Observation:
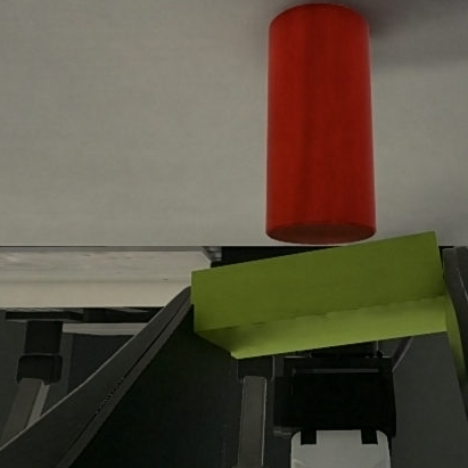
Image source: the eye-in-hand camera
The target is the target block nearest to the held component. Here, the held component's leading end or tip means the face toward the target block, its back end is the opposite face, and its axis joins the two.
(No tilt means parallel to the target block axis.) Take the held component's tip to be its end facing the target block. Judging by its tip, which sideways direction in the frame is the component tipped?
Left

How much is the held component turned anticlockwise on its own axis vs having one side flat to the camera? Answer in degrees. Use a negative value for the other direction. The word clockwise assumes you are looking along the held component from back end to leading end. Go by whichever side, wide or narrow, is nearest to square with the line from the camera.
12.2

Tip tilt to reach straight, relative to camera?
13.2° toward the camera.

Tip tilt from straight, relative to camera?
13.2° away from the camera.
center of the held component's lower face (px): [323, 272]
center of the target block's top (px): [320, 235]
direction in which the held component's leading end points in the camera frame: [-0.07, -0.88, 0.47]
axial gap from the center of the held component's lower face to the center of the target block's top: 8 mm
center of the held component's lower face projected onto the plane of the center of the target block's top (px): [322, 234]
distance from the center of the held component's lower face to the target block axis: 0 mm
